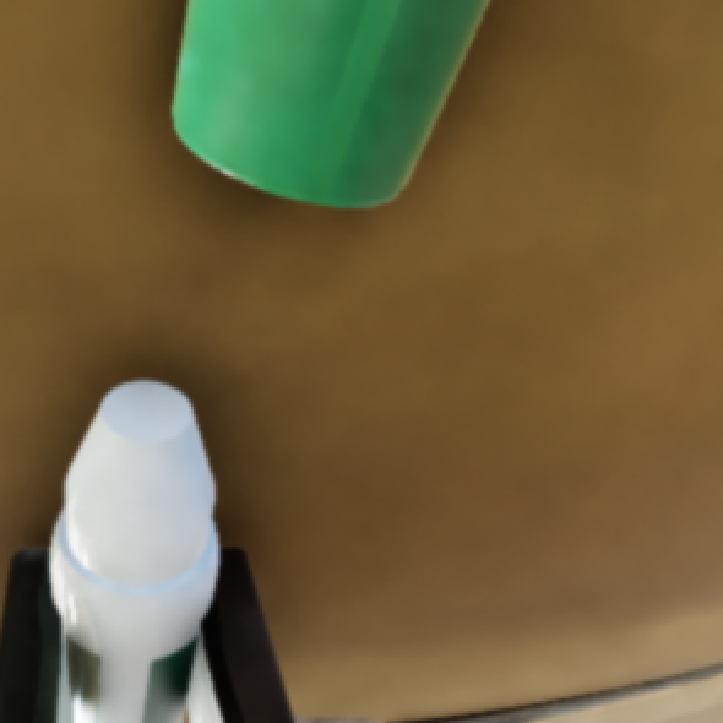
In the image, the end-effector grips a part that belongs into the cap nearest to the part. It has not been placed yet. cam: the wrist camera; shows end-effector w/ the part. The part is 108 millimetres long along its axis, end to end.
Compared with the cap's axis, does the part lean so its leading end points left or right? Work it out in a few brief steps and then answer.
Leading end at (146, 410)
50 mm back along its center line: (123, 682)
If it were straight, that would be at (73, 667)
The difference has a component of 51.8 px right
At about 7.44 px/mm, that's 51.8 / 7.44 = 7.0 mm
Its tail end leans asin(7.0 / 50) = 8° that way, so its leading end points left
Answer: left
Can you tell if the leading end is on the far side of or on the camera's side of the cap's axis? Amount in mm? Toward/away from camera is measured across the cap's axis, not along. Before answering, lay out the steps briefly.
Leading end at (146, 410), cap at (289, 146)
Gap along the axis ≈ 27.1 mm
Pushed straight in, it lands at (224, 123)
Its miss has a component of 4.3 px away from the camera
Scale that way ≈ 5.3 px/mm
Offset = 4.3 / 5.3 = 0.8 mm
Answer: far side, 0.8 mm
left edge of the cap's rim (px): (183, 116)
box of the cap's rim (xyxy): [182, 101, 392, 203]
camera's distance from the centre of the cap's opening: 5.2 cm
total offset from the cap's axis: 4.7 mm
